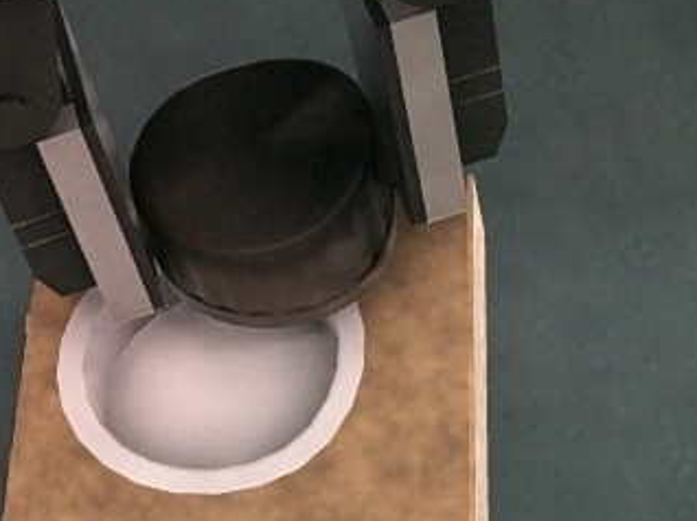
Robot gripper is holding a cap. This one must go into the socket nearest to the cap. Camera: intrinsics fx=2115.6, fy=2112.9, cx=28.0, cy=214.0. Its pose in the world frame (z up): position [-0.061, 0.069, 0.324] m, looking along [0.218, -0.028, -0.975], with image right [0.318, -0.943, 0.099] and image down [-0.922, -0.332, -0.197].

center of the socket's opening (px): (211, 353)
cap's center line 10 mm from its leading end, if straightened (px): (262, 178)
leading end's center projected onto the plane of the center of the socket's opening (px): (284, 246)
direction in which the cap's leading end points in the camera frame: [0.27, 0.55, 0.79]
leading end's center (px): (277, 224)

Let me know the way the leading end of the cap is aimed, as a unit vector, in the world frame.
[-0.25, -0.46, -0.85]
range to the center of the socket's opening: 26.4 cm
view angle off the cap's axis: 35°
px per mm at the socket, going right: 8.1

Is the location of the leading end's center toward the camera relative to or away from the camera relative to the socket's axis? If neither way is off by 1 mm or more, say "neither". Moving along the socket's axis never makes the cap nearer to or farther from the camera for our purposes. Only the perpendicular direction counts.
away

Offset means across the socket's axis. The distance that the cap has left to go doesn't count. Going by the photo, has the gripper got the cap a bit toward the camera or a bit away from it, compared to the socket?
A bit away from the camera, 11.5 mm.

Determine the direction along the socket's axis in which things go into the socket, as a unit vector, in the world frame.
[-0.27, -0.47, -0.84]
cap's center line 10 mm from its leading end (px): (262, 179)
